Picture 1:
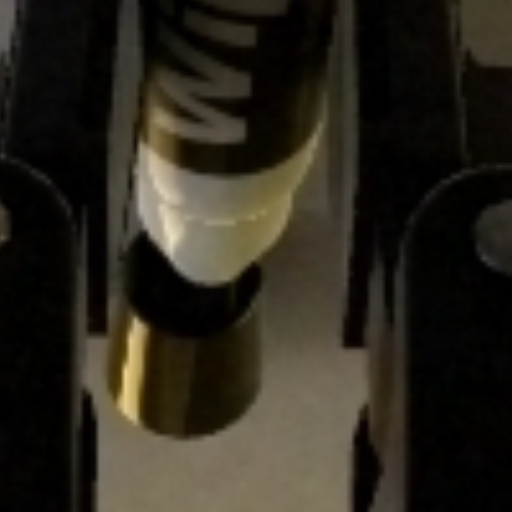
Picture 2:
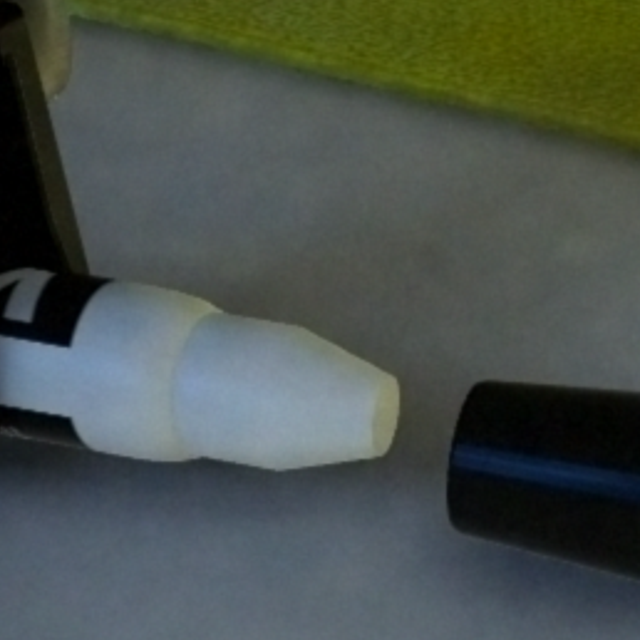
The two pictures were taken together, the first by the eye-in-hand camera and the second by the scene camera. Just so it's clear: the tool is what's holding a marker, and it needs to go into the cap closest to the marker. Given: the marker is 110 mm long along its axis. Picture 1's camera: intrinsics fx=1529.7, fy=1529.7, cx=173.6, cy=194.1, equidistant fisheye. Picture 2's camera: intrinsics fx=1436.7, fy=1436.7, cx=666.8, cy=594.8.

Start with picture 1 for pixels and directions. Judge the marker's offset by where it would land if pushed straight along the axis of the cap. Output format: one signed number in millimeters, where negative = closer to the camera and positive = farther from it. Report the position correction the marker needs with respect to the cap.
2
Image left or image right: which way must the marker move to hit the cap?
Image left
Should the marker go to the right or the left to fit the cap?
It should go to the left.
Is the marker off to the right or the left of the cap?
It's off to the right.
